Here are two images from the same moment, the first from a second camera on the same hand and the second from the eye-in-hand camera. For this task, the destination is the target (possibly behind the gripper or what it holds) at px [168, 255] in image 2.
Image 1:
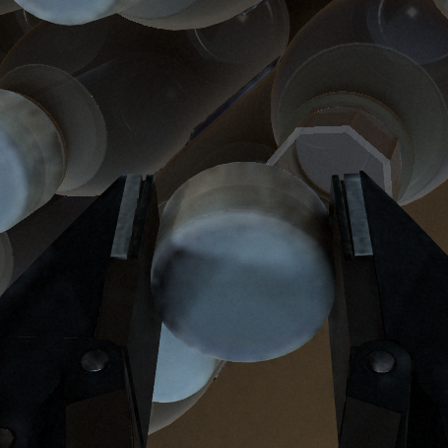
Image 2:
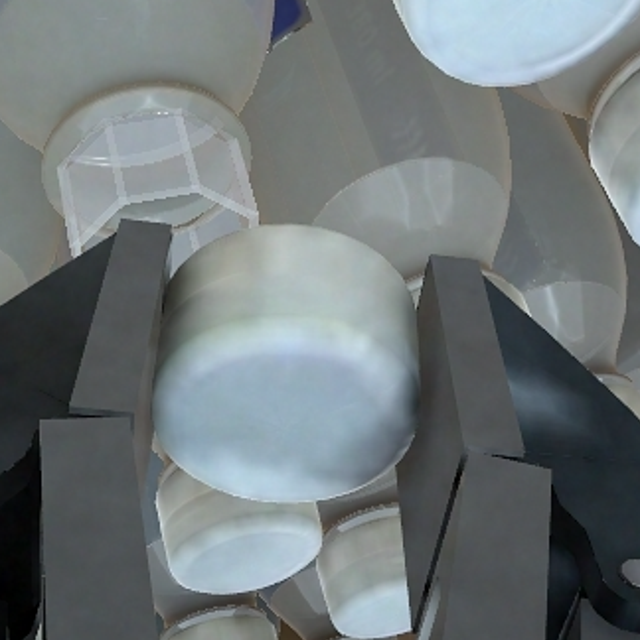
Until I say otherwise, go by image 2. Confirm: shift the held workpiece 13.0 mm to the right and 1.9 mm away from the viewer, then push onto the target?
No. That move goes the wrong way. Tilt the held workpiece's rear end 13 deg to the right and 11 deg away from the viewer, pivoting on its leading end. Move the held workpiece 13.0 mm to the left and 1.9 mm away from the viewer. Then push it straight on.
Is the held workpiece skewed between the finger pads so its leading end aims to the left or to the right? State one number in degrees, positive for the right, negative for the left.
0
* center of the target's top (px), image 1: [328, 186]
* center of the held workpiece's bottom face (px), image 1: [245, 236]
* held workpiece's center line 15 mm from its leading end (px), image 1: [243, 285]
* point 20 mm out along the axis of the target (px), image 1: [306, 227]
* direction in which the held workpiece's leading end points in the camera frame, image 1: [0.03, -0.48, 0.88]
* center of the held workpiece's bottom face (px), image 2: [288, 320]
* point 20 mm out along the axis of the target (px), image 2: [195, 374]
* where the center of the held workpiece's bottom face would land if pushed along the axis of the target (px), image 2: [260, 223]
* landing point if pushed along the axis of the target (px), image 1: [269, 201]
